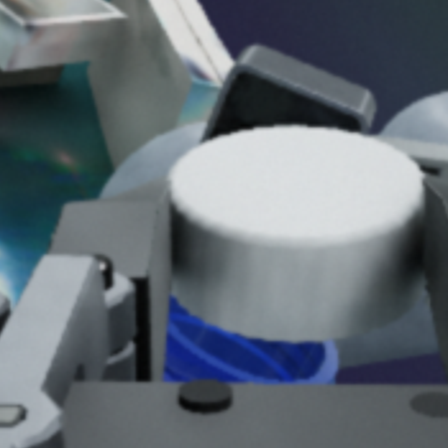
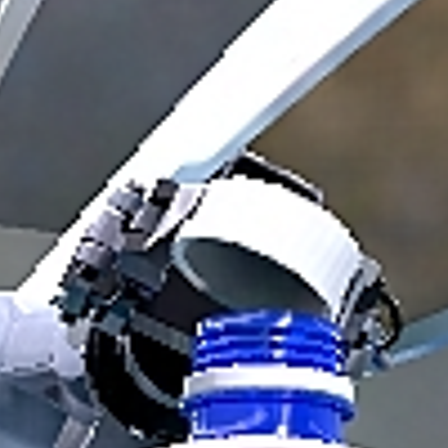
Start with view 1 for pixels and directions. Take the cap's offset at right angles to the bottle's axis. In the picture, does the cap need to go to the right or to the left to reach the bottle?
It needs to go to the left.

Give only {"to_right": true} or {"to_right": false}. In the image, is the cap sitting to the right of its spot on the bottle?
{"to_right": true}

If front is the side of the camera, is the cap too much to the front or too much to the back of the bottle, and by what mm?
Too much to the back, 4.3 mm.

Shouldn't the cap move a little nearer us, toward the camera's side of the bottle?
Yes

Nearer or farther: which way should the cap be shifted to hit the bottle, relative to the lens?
Nearer

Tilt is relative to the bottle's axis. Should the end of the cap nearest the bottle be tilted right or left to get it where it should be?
left

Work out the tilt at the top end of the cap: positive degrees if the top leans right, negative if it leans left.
-23°
